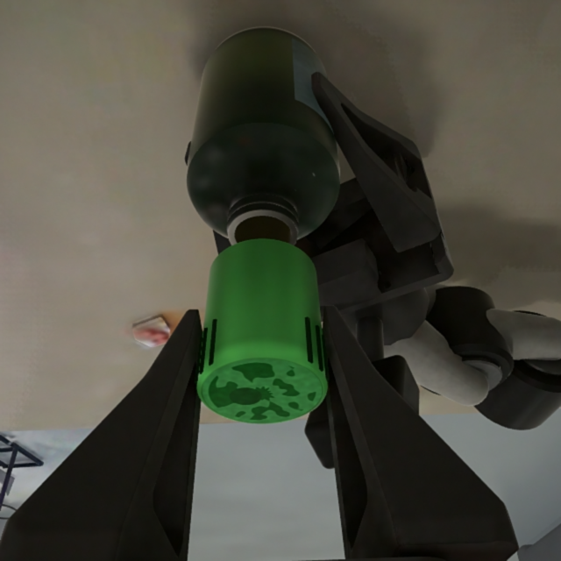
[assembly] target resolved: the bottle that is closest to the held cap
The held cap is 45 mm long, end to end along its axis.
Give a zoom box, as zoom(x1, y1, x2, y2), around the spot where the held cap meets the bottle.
zoom(50, 130, 390, 470)
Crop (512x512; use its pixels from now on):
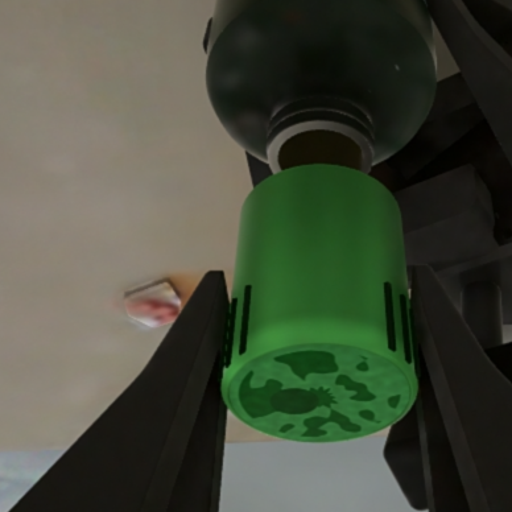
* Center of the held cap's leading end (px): [320, 223]
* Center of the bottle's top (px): [320, 162]
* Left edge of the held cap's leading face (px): [239, 222]
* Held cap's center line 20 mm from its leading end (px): [320, 292]
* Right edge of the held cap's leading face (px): [400, 224]
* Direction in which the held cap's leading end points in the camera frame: [-0.02, -0.72, 0.70]
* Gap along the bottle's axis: 17.4 mm
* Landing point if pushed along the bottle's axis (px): [321, 168]

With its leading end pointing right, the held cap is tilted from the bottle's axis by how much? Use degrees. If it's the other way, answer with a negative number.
0

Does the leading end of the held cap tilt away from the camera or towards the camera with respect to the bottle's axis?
Away

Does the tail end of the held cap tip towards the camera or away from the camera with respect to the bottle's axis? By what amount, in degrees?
5° towards

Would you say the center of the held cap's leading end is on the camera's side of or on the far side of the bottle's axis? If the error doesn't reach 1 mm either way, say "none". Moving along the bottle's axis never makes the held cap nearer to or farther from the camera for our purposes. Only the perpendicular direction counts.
Far side

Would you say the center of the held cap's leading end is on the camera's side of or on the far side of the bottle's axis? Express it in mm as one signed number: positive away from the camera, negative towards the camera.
2.0
